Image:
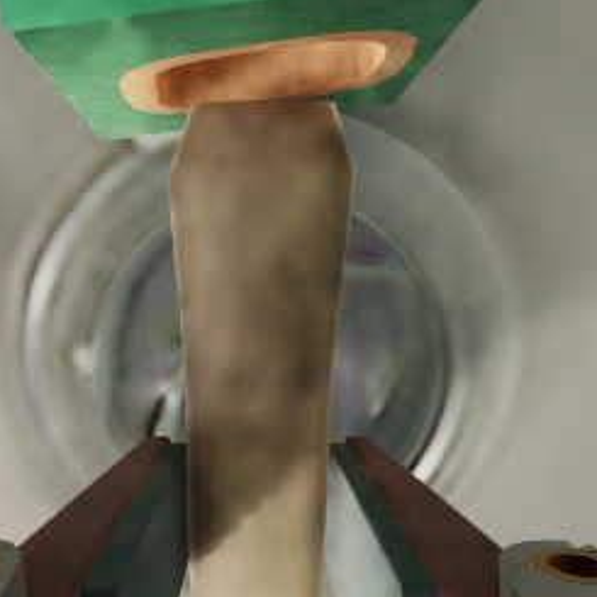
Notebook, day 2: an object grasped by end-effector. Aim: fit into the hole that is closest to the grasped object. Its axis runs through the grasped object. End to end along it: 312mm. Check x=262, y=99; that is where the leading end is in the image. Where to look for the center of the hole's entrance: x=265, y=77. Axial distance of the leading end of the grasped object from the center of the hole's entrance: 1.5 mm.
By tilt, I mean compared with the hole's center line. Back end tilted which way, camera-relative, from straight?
Away from the camera.
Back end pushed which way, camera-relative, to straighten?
Toward the camera.
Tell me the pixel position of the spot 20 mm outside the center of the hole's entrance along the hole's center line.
x=279, y=257
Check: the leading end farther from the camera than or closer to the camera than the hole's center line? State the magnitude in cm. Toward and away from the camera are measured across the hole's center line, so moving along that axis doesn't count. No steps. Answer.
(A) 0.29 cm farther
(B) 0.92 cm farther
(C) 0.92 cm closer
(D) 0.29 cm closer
A
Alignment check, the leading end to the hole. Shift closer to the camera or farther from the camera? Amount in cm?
0.29 cm closer
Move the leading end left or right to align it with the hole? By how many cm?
0.05 cm right
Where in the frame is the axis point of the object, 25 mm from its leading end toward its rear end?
x=260, y=310
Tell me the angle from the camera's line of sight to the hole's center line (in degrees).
76
